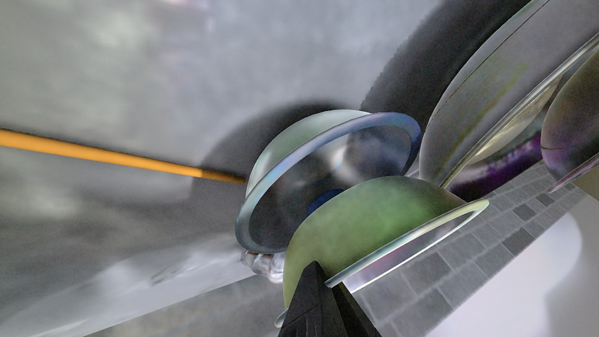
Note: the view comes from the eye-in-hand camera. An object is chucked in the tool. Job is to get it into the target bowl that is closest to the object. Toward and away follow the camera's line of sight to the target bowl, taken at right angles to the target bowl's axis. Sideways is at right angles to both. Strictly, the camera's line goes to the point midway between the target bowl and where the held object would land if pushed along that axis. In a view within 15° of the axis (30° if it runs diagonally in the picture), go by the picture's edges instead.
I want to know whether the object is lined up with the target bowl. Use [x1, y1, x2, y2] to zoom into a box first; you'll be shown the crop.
[190, 30, 490, 330]
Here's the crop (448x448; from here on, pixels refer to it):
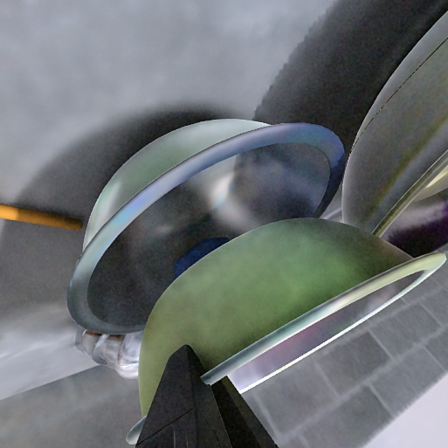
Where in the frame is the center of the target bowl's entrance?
(217, 252)
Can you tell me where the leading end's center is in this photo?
(233, 275)
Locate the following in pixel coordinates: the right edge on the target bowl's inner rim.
(333, 175)
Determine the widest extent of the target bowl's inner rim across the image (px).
284
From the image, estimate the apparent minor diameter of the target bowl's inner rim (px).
116
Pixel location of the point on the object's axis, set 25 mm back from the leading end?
(257, 314)
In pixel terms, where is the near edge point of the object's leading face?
(214, 246)
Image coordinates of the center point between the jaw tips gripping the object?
(194, 355)
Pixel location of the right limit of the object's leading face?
(311, 227)
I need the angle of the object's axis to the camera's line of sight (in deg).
73
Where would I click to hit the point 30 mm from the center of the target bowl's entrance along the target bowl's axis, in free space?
(247, 297)
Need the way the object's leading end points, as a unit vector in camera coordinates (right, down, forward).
[-0.43, -0.74, 0.52]
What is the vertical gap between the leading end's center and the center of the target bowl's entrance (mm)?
12.2
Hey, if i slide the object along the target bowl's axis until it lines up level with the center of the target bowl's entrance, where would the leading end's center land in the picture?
(222, 258)
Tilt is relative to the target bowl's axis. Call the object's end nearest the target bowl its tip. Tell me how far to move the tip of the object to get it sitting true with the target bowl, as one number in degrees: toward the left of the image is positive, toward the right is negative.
2°
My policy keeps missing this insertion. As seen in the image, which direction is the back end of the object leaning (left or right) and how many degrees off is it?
Left, 2 degrees
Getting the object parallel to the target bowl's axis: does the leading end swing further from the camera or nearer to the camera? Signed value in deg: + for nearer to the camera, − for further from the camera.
-1
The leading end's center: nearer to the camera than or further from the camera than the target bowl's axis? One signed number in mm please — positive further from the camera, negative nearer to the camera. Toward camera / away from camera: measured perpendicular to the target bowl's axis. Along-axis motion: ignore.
+12.3
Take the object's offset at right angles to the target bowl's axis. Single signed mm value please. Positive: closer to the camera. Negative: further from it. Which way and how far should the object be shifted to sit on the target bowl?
12.3
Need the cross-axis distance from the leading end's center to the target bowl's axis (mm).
12.3
